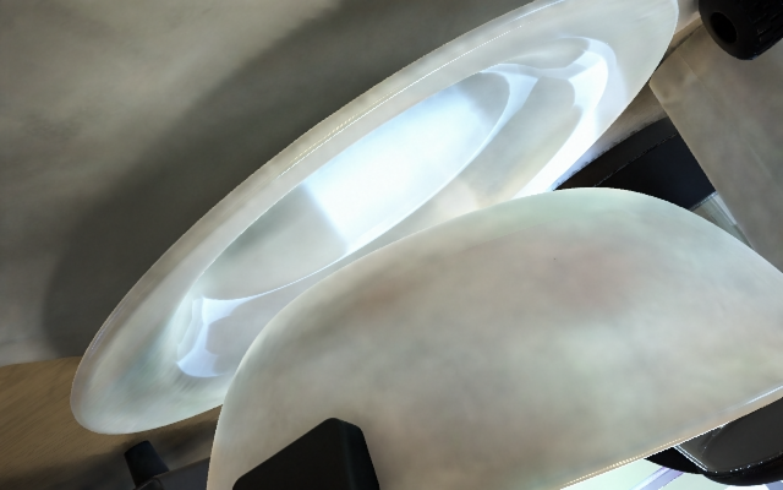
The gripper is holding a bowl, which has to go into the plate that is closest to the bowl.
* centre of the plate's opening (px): (413, 223)
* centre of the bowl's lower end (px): (436, 257)
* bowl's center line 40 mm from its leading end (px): (503, 424)
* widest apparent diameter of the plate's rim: 618 px
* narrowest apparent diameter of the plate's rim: 145 px
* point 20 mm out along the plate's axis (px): (457, 286)
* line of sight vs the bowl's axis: 79.5°
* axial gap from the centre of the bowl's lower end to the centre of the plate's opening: 13.4 mm
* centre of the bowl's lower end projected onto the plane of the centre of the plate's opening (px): (404, 211)
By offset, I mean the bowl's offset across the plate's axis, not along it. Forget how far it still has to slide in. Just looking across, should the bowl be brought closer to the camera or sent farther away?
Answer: farther away
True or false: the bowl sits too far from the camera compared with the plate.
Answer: False
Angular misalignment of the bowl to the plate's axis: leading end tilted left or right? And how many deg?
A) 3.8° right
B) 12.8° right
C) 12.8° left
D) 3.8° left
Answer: B
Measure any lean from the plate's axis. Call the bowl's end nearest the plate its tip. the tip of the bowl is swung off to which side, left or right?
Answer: right
